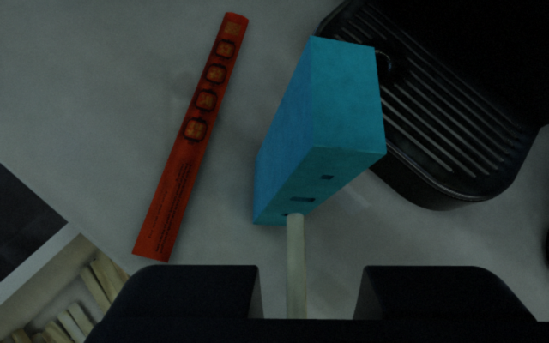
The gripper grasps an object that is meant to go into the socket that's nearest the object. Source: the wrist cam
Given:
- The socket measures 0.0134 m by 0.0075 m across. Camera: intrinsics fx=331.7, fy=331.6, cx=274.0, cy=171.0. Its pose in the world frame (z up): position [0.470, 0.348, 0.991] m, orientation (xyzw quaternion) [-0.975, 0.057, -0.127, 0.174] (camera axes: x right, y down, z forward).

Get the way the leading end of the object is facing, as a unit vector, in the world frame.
[0.17, 0.99, 0.00]
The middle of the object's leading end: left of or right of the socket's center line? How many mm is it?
left, 4 mm
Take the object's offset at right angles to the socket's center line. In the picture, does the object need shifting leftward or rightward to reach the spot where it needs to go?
It needs shifting rightward.
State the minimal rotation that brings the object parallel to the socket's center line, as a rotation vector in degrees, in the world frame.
[0, 0, 0]
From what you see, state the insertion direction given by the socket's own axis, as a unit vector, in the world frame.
[0.17, 0.98, 0.00]
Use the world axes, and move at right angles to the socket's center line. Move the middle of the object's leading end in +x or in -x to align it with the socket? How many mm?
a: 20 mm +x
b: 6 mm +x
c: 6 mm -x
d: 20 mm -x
b
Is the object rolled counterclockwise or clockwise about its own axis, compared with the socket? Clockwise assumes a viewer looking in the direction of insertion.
counterclockwise
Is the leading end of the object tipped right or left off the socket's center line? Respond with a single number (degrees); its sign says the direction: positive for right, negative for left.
0
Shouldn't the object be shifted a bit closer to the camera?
No
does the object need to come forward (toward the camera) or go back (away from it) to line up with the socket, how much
back, 7 mm
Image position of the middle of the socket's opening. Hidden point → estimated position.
(302, 199)
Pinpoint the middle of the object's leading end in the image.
(295, 213)
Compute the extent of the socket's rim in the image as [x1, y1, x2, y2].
[290, 196, 315, 201]
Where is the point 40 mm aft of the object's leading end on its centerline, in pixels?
(296, 296)
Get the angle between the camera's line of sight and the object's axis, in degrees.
76 deg
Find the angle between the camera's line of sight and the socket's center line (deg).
73 deg
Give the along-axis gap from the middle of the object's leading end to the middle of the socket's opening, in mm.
10 mm
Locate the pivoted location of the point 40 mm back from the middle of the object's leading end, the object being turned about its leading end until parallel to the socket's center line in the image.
(296, 296)
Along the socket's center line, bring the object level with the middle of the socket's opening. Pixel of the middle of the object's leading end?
(295, 195)
